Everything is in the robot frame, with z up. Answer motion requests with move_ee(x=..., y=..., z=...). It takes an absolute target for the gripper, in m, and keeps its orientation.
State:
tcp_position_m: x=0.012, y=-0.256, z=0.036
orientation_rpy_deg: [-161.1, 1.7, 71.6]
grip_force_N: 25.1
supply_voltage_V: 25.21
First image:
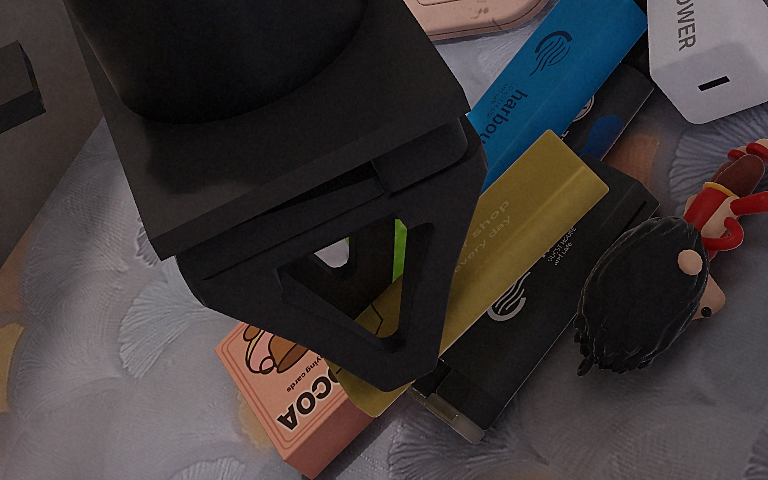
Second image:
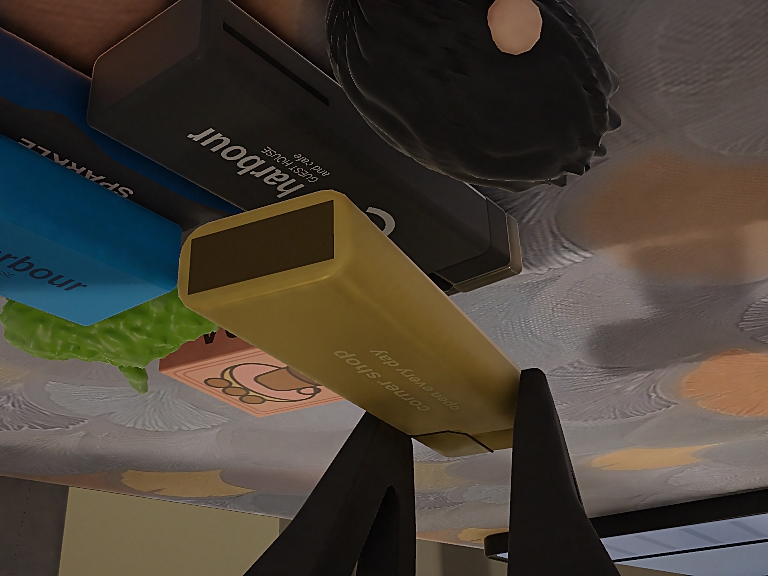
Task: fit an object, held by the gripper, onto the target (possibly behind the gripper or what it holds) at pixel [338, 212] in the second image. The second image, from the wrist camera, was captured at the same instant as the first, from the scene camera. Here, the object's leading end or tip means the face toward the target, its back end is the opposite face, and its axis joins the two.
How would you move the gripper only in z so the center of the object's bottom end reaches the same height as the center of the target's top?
move_ee(x=0.012, y=-0.256, z=0.018)
